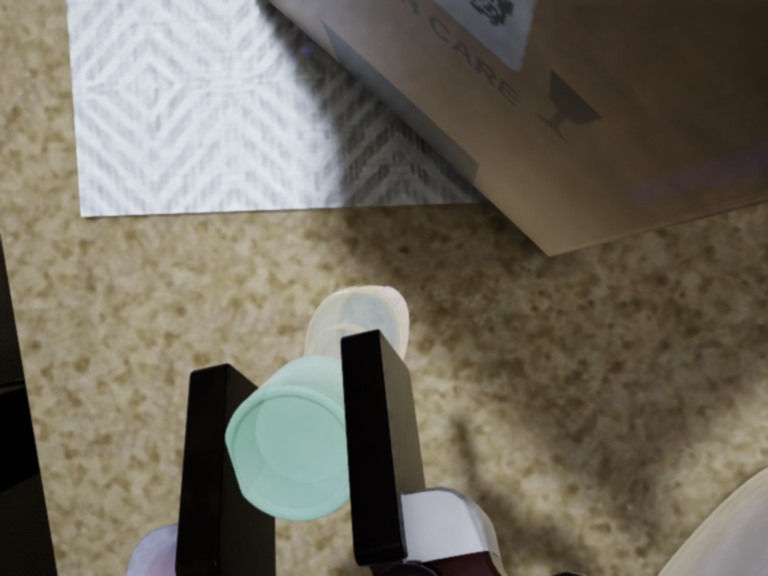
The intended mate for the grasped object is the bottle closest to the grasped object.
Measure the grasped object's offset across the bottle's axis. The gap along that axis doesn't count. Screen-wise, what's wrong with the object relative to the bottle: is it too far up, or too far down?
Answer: It's too far down on the screen.

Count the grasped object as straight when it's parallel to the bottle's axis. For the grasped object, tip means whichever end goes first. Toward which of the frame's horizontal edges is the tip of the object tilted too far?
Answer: Toward the top edge

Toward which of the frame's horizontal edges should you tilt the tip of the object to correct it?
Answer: Toward the bottom edge

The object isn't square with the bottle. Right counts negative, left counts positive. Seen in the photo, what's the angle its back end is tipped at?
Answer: 3°

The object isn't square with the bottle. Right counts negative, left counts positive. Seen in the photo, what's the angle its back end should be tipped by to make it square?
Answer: -3°

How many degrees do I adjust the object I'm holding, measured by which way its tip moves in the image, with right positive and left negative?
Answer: -3°
